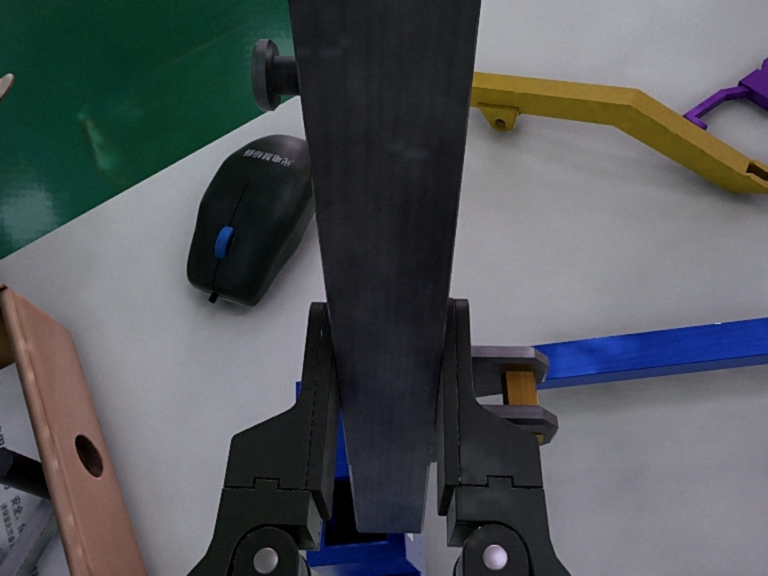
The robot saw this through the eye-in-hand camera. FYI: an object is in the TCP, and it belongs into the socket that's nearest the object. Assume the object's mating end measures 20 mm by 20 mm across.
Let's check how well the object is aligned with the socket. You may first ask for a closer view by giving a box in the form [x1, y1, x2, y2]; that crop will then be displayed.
[270, 346, 500, 576]
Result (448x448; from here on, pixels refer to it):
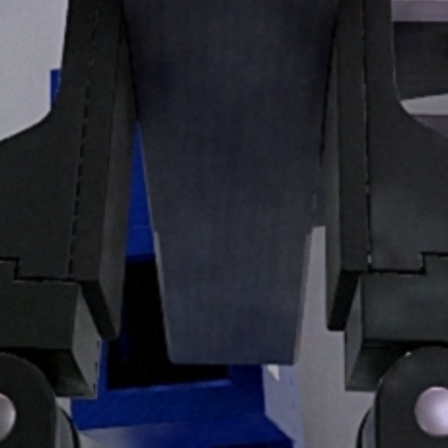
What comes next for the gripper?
Tilt the object's back end 8° left and 10° down in the image, pivoting on its leading end. Twist it 4° counterclockwise, as seen from its back end. Move the object 13.5 mm left and 0.5 mm down in the image. Then push it straight in.
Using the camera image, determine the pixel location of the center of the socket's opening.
(163, 319)
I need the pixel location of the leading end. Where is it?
(234, 302)
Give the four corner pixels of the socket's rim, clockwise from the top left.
(99, 261), (222, 248), (230, 381), (102, 393)
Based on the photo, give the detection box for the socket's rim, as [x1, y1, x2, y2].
[99, 248, 230, 393]
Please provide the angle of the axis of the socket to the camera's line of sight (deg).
15
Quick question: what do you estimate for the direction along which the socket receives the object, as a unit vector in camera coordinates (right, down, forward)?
[0.16, 0.47, 0.87]
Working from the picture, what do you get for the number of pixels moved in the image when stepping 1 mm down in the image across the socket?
6.2
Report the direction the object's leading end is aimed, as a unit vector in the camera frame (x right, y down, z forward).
[0.01, 0.62, 0.79]
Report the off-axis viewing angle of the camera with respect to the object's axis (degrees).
20
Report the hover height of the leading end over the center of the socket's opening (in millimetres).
9.9
